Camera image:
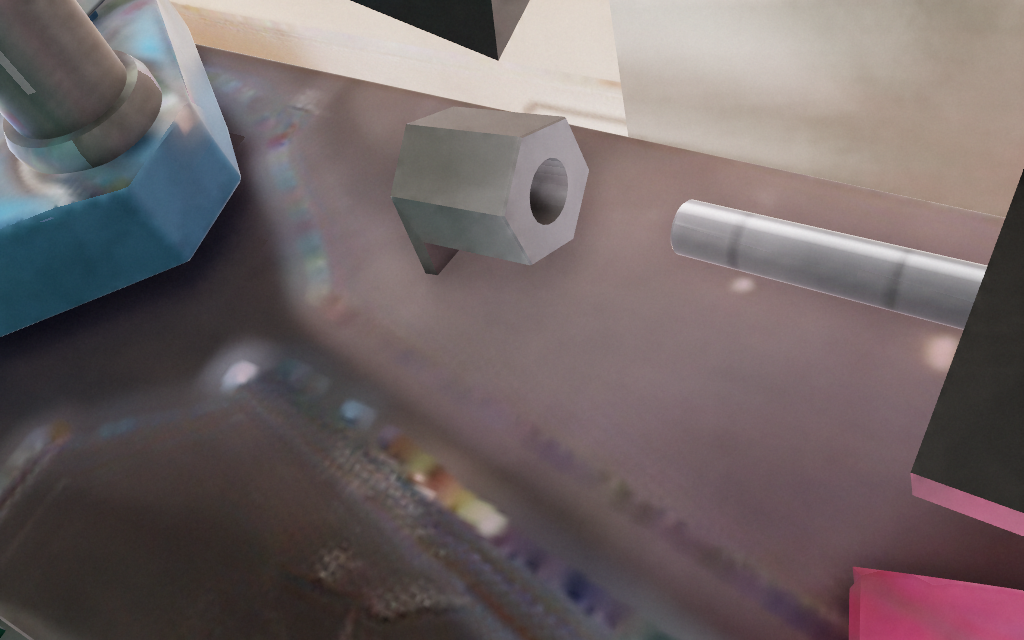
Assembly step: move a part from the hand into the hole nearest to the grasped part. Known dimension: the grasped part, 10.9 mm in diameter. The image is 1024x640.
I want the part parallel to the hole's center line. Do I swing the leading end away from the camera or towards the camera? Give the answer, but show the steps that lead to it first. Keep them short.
If it were straight, the part would be seen about 65° from end-on
It's seen about 68° from end-on
Its tail end leans 68 - 65 = 3° away from the camera, so its leading end points towards the camera
Answer: away
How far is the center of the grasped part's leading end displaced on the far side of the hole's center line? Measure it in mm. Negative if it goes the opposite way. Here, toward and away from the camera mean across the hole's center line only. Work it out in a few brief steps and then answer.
Leading end at (681, 226), hole at (549, 191)
Gap along the axis ≈ 29.8 mm
Pushed straight in, it lands at (556, 205)
Its miss has a component of 8.9 px away from the camera
Scale that way ≈ 2.57 px/mm
Offset = 8.9 / 2.57 = 3.5 mm
Answer: +3.5
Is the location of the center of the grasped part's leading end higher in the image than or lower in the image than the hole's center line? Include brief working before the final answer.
Leading end at (681, 226), hole at (549, 191)
Gap along the axis ≈ 29.8 mm
Pushed straight in, it lands at (556, 205)
Its miss has a component of 12.6 px down in the image
Scale that way ≈ 4.71 px/mm
Offset = 12.6 / 4.71 = 2.7 mm
Answer: lower
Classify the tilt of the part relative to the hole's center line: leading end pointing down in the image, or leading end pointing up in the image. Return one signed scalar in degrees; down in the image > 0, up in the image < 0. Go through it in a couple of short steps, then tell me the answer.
Leading end at (681, 226)
50 mm back along its center line: (957, 293)
If it were straight, that would be at (961, 272)
The difference has a component of 21.8 px down in the image
At about 6.17 px/mm, that's 21.8 / 6.17 = 3.5 mm
Its tail end leans asin(3.5 / 50) = 4° that way, so its leading end points up in the image
Answer: -4
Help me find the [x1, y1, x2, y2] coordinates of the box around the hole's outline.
[529, 158, 567, 224]
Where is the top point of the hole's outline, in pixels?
(554, 157)
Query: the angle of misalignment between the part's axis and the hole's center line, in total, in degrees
5°
